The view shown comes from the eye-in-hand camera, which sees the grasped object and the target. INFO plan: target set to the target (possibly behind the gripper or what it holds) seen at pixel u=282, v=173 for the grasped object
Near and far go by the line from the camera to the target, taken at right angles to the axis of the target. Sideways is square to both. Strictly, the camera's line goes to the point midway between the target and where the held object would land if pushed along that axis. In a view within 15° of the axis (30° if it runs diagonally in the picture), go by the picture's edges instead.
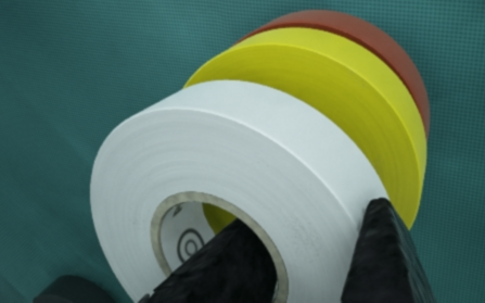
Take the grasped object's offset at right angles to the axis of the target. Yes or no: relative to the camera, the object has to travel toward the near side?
Yes
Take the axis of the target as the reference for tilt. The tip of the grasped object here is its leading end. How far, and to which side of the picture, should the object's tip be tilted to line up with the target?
4° to the left
